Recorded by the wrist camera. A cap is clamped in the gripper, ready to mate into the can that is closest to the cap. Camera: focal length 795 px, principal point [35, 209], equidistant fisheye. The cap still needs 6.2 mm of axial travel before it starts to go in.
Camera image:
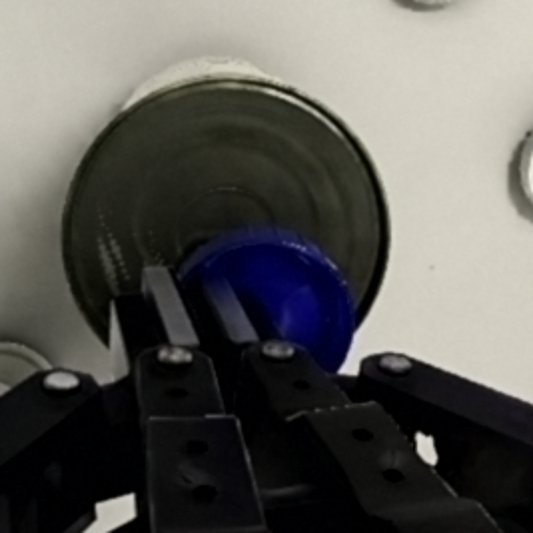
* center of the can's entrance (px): [227, 244]
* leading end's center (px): [256, 308]
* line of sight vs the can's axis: 17°
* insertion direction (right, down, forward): [0.19, -0.24, 0.95]
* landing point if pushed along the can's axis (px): [254, 298]
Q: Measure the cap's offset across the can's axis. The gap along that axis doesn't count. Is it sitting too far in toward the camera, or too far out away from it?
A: Too far out away from it
